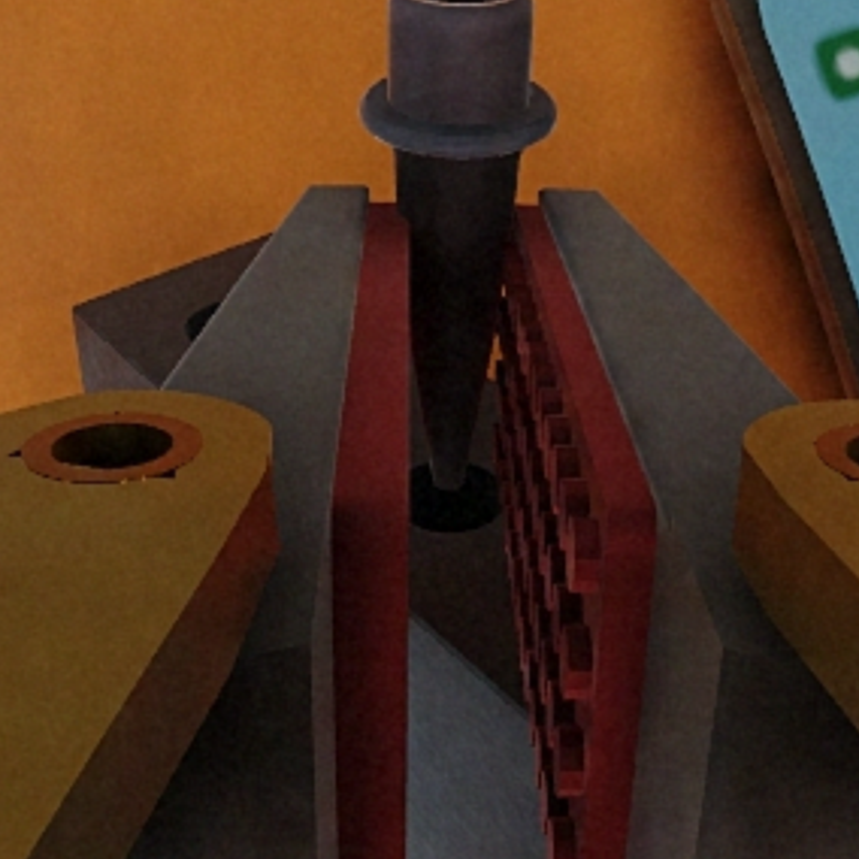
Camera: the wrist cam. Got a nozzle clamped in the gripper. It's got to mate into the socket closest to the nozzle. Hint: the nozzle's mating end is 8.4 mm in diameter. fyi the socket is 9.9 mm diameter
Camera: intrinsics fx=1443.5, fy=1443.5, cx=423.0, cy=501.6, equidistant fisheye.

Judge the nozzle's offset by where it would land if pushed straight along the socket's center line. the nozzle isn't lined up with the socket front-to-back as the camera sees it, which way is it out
forward, toward the camera
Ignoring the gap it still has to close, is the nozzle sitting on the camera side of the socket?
Yes
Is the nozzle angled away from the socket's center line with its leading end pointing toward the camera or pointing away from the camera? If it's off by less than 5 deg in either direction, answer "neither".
neither
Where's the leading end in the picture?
(448, 484)
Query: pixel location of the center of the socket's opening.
(448, 495)
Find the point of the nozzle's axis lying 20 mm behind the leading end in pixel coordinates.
(454, 268)
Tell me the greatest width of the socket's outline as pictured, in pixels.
115
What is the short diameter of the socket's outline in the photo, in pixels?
72
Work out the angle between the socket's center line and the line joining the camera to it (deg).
51
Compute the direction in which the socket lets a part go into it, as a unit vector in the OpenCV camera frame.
[-0.01, 0.77, 0.63]
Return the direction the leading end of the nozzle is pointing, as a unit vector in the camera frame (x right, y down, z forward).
[-0.01, 0.79, 0.62]
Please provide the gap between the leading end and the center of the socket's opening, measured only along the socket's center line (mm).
5.6
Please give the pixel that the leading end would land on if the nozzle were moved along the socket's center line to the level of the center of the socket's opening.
(446, 537)
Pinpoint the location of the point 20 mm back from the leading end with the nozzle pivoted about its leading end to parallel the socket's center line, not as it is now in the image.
(453, 271)
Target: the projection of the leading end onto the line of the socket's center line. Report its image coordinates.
(449, 444)
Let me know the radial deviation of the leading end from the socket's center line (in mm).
5.5
